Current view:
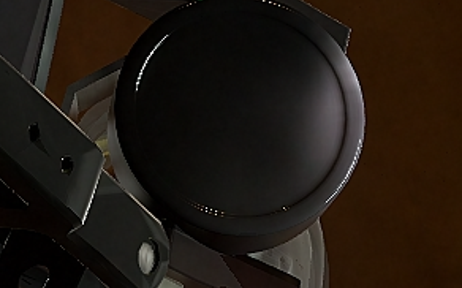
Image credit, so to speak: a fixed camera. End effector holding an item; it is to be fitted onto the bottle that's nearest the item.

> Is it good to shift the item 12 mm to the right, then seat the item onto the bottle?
Not yet. That move goes the wrong way. Tilt the item's back end 7° to the left, pivoting on its bottom. Shift the item 12 mm to the left. Then push it straight on.
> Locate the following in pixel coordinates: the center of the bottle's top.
[146, 149]
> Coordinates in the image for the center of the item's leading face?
[227, 137]
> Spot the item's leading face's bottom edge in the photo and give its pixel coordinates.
[228, 257]
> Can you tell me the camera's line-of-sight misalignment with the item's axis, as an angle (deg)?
13°
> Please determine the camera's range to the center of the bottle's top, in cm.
70.7 cm
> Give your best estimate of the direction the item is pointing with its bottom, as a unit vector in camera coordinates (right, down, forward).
[-0.07, 0.17, 0.98]
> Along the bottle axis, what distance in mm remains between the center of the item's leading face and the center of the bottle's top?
Unclear from nearly end-on: probably 0 to 28 mm. A look from the side would help.
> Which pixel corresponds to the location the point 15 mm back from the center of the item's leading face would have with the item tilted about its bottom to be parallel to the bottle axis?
[226, 114]
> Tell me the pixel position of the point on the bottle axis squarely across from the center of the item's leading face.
[145, 139]
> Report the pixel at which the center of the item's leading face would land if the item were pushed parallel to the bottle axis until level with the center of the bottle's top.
[227, 147]
